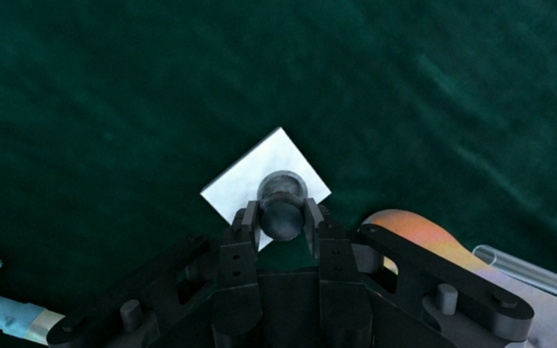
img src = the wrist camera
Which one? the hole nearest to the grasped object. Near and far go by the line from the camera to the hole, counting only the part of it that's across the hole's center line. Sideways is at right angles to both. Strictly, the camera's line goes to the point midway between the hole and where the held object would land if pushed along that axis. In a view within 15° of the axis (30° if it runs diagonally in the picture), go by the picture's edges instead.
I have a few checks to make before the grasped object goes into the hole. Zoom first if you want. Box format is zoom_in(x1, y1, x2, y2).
zoom_in(210, 130, 320, 240)
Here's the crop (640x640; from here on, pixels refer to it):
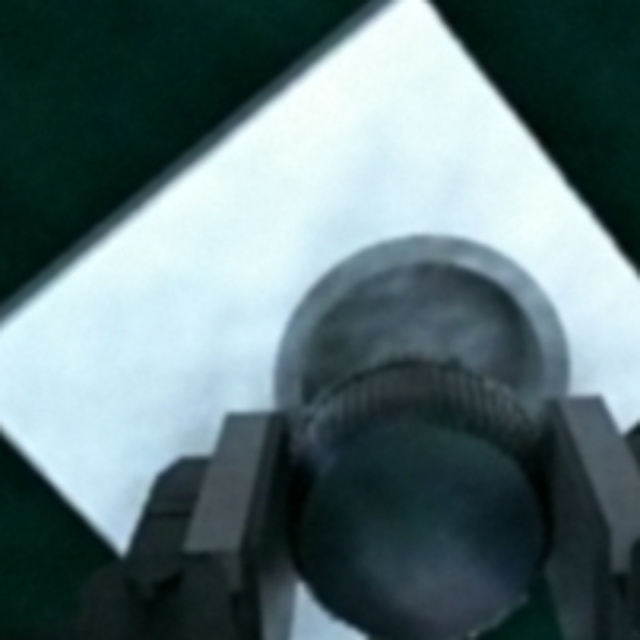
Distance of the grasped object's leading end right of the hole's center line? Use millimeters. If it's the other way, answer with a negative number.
-5
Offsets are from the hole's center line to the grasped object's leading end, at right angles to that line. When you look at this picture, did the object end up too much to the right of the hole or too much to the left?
left
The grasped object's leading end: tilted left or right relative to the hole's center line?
right
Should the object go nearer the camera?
Yes
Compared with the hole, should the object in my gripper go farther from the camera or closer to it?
It should go closer to the camera.
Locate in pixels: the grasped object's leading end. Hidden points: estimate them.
(415, 466)
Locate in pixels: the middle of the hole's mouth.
(423, 381)
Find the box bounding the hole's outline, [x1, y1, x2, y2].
[301, 261, 543, 496]
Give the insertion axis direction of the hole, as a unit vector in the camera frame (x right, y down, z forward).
[-0.14, -0.22, 0.97]
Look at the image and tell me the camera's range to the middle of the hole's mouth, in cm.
17.2 cm
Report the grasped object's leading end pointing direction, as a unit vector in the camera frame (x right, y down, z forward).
[-0.02, -0.32, 0.95]
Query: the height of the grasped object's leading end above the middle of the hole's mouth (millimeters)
10 mm
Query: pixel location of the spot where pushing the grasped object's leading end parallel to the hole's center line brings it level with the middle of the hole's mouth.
(403, 437)
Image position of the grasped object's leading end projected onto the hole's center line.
(437, 406)
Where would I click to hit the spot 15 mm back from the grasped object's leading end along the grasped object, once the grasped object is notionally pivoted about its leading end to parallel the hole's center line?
(437, 517)
